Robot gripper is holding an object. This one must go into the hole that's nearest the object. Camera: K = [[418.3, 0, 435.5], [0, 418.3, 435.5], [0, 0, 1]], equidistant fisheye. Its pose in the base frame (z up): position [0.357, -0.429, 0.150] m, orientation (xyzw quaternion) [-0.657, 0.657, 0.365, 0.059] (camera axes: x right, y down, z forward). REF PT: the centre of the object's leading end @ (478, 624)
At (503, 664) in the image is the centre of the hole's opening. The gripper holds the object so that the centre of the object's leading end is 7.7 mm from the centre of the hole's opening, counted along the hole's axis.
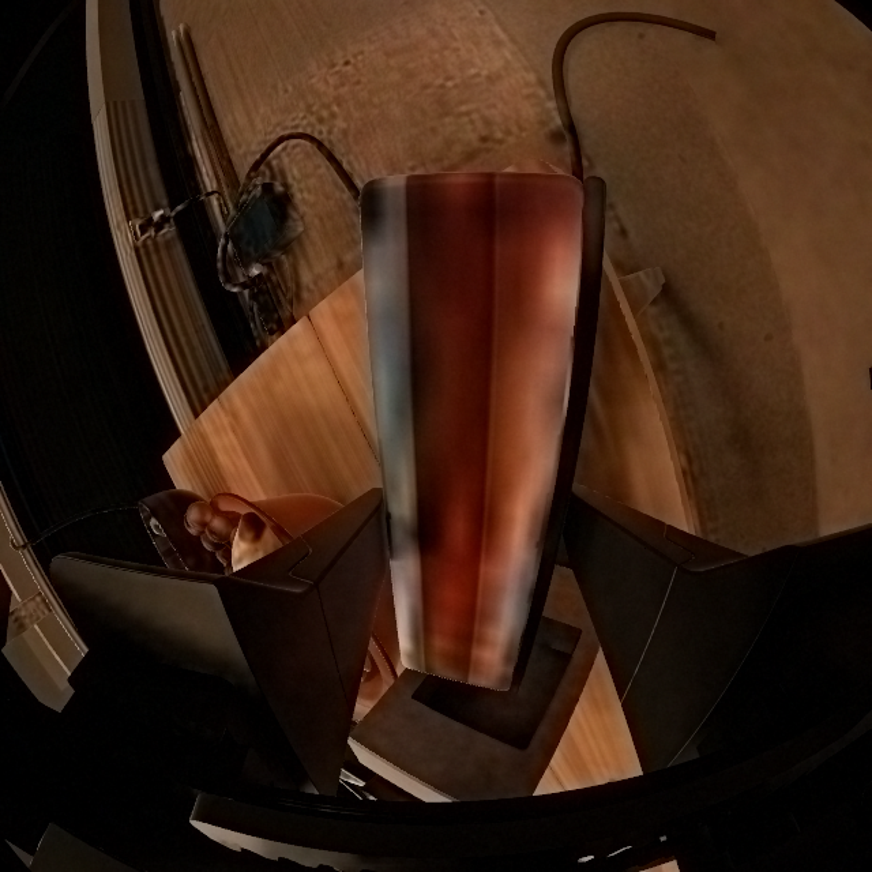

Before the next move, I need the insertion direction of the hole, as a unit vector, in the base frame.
[-0.99, 0.11, 0.00]

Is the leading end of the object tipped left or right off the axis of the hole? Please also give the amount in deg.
2 degrees left

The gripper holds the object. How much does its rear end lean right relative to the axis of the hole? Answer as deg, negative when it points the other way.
2

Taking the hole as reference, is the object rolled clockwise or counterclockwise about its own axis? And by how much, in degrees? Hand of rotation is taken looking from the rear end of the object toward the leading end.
14 degrees counterclockwise

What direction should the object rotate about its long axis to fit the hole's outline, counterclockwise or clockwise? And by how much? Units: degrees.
14 degrees clockwise

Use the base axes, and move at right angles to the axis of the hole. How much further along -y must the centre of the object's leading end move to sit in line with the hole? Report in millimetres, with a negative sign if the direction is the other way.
14

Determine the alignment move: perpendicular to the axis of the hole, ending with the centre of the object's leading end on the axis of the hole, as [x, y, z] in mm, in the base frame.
[-1.6, -14.5, 7.0]

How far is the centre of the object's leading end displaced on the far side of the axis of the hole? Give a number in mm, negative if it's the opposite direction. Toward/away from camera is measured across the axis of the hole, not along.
12

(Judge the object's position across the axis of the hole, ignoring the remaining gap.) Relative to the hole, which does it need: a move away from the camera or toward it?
toward

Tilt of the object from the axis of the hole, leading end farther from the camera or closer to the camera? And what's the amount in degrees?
1 degree farther

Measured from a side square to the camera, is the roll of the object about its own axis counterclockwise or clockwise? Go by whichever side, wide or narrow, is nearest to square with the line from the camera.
Clockwise

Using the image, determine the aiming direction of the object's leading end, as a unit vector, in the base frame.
[-0.99, 0.14, 0.00]

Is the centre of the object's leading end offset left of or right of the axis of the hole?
Left

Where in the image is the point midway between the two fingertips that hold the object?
(468, 506)

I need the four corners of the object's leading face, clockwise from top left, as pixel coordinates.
(448, 565), (541, 583), (517, 696), (402, 668)

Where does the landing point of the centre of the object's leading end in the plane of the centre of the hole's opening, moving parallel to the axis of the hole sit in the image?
(478, 635)
